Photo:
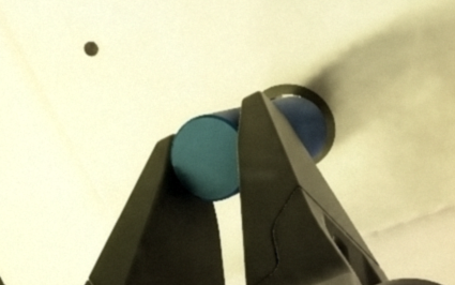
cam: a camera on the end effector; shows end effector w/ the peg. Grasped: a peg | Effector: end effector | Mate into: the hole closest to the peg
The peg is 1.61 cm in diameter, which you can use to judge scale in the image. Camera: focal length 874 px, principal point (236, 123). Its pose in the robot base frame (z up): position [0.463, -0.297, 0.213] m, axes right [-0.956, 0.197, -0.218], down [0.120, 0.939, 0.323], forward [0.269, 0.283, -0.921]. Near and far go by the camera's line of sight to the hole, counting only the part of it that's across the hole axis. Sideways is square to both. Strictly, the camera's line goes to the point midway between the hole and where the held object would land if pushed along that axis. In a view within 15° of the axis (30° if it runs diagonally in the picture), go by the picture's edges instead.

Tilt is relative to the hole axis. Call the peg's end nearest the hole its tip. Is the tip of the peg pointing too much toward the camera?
No

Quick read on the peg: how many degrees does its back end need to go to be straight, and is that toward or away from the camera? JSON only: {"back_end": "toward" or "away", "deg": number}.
{"back_end": "away", "deg": 7}

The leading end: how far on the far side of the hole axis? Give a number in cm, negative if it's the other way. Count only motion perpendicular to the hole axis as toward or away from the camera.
-0.25

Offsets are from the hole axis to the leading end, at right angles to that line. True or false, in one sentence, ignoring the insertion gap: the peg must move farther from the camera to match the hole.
True, it must move farther from the camera.

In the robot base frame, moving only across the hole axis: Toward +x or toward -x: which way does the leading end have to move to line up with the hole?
+x
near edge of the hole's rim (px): (304, 97)
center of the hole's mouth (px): (289, 128)
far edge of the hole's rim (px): (275, 157)

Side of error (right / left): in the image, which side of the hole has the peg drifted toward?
Right

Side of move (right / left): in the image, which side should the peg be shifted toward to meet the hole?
Left
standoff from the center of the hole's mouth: 0.62 cm

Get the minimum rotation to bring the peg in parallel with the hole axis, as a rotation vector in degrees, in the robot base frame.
[-14, -7, 0]
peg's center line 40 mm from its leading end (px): (228, 152)

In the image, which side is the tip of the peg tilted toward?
Right

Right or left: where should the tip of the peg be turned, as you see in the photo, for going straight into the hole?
left
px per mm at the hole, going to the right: 4.1
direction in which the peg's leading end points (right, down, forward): [0.38, -0.10, 0.92]
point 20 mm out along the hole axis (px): (274, 157)
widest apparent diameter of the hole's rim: 71 px
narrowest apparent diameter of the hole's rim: 65 px
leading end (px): (294, 130)
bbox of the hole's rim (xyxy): [255, 94, 324, 161]

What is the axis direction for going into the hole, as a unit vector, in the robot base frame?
[0.00, 0.00, -1.00]
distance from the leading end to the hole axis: 0.28 cm
